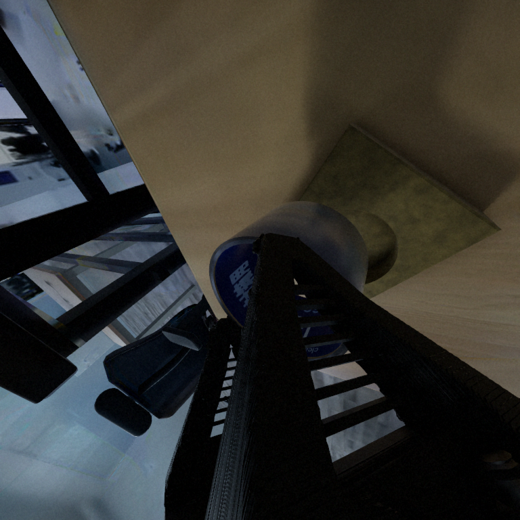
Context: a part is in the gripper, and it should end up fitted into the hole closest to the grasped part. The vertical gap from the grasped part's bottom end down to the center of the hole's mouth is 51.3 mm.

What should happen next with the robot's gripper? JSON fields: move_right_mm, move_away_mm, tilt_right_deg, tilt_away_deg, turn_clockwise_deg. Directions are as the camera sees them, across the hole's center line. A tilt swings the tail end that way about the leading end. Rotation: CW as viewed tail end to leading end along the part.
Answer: {"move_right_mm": 27.8, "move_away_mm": 17.6, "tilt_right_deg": 5, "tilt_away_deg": 2, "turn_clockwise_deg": 0}
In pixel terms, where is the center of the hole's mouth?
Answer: (342, 251)
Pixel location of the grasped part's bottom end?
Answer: (303, 258)
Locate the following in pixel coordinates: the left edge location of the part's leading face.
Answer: (254, 240)
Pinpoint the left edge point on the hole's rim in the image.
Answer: (299, 239)
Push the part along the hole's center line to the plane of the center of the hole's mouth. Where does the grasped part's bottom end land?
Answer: (318, 227)
